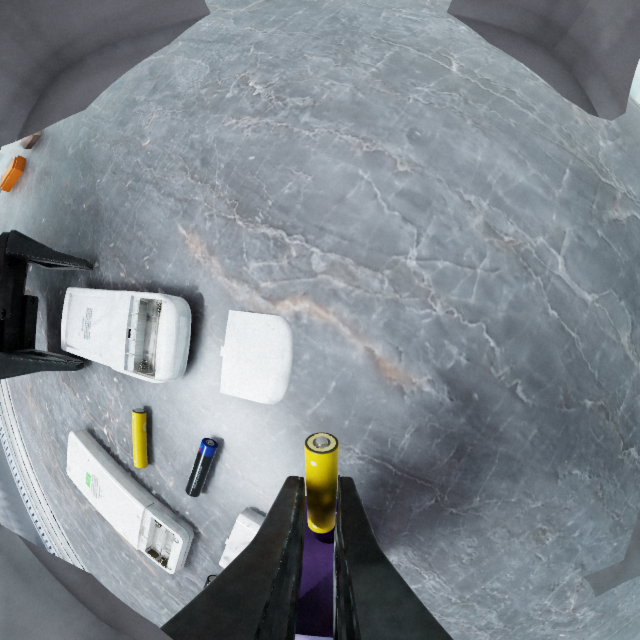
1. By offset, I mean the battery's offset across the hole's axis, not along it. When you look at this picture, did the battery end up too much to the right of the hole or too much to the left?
left
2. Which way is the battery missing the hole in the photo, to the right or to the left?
It's missing it to the left.
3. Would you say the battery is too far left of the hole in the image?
Yes
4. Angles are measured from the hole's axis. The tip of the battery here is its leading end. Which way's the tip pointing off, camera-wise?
Toward the camera.
